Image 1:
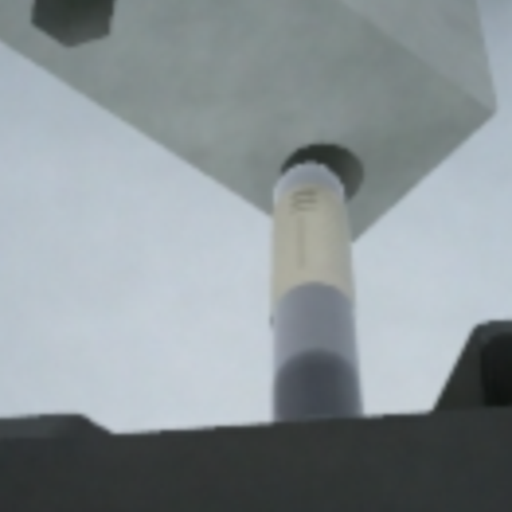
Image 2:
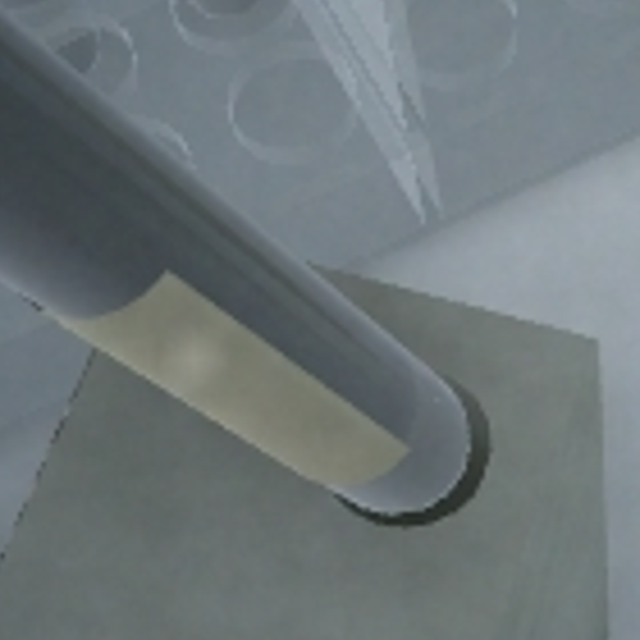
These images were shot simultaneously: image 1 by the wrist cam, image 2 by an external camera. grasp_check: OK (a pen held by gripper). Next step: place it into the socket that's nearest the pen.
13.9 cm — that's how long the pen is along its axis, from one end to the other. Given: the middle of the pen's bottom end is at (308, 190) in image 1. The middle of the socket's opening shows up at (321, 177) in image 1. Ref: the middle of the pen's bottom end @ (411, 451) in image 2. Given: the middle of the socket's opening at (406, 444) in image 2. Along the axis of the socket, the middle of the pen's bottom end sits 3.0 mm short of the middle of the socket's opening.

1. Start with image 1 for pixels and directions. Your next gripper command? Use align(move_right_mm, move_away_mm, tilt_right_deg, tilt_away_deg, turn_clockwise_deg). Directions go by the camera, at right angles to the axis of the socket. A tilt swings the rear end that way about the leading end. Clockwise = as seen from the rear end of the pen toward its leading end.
align(1.9, 0.2, 0, 17, 0)
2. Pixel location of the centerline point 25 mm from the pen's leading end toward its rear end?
(311, 260)
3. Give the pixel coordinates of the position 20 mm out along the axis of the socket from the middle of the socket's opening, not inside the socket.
(328, 269)
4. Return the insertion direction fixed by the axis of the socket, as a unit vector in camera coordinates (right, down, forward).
[-0.03, -0.67, 0.74]
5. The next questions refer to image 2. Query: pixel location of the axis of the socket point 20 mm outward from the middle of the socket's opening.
(375, 306)
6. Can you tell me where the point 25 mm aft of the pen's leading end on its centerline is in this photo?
(254, 336)
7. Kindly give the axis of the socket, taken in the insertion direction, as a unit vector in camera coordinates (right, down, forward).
[0.07, 0.47, 0.88]
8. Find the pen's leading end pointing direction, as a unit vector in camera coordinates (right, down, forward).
[0.33, 0.32, 0.89]
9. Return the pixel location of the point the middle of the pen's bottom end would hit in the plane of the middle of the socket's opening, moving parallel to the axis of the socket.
(415, 469)
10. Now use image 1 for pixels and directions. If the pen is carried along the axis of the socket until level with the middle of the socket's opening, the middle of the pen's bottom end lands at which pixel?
(308, 177)
